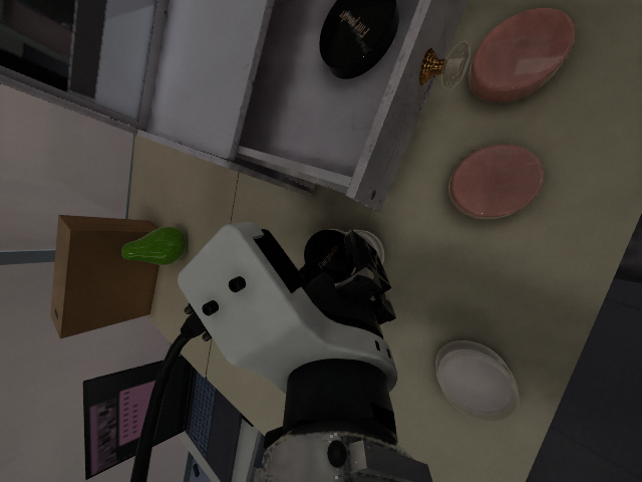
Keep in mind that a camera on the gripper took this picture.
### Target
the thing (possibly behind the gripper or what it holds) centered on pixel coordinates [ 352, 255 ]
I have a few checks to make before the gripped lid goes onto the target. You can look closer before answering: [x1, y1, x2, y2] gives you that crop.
[280, 180, 420, 320]
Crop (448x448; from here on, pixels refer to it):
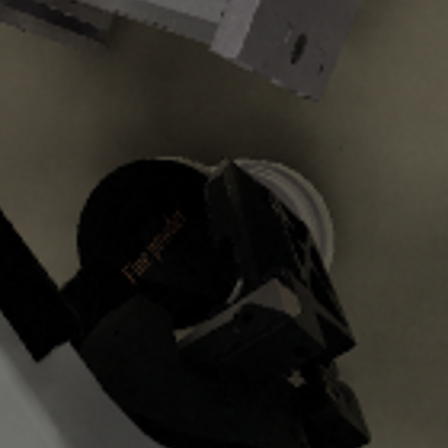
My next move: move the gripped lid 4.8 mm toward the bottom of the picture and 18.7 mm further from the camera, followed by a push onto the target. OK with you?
No. That move goes the wrong way. Swing the gripped lid's tail end 6.7 deg toward the top of the picture and 6.0 deg further from the camera, pivoting on its leading end. Shift the gripped lid 4.8 mm toward the bottom of the picture and 18.7 mm nearer to the camera. Then push it straight on.
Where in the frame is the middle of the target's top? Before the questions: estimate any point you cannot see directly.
x=232, y=242
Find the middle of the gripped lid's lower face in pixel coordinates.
x=167, y=239
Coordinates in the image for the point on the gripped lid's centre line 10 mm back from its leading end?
x=157, y=245
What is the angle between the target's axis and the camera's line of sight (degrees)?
19.8
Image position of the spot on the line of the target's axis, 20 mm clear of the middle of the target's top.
x=209, y=248
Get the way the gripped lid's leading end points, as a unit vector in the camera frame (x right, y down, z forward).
[0.36, -0.10, 0.93]
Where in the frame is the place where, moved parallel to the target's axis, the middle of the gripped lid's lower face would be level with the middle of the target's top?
x=175, y=238
